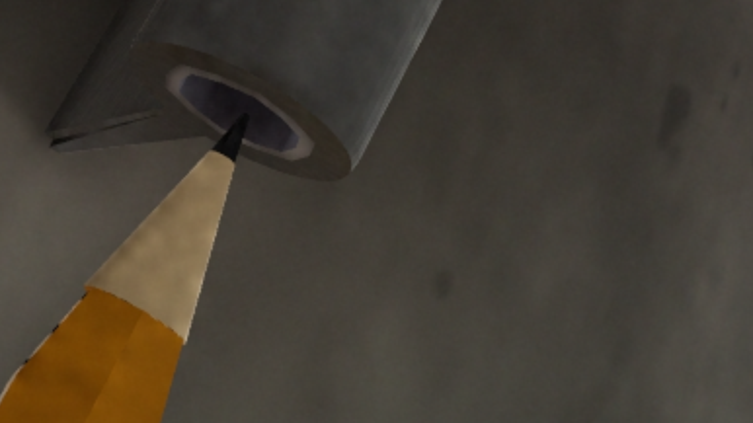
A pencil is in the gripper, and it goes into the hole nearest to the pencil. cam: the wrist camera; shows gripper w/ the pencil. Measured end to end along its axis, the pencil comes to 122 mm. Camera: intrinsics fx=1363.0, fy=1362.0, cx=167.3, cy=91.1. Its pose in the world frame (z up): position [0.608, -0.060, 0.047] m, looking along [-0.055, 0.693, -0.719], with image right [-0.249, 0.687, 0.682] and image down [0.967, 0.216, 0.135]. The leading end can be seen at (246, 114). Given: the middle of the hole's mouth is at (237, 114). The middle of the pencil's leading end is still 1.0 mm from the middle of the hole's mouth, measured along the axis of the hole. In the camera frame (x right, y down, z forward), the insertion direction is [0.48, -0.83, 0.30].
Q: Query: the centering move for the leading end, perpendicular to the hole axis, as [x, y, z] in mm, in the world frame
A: [0.8, 2.1, -2.8]
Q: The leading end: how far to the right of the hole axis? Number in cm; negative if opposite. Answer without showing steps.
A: 0.04
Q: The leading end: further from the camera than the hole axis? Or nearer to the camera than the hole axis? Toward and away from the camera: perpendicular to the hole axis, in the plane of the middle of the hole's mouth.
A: Nearer
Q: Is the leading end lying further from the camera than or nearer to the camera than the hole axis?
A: Nearer
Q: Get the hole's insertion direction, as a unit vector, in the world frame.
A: [-0.93, 0.35, 0.00]
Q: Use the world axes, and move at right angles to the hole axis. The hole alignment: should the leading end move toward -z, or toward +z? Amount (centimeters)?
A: 0.28 cm -z
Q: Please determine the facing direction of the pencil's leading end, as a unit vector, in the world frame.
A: [-0.94, 0.35, 0.01]
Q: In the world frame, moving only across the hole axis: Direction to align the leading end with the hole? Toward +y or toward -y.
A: +y
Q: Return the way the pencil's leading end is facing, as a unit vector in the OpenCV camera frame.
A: [0.48, -0.83, 0.29]
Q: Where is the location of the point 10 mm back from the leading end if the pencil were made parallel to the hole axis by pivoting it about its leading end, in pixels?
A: (145, 296)
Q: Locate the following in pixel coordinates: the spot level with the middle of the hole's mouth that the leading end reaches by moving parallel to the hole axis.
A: (255, 97)
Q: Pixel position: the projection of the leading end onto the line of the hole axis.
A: (228, 130)
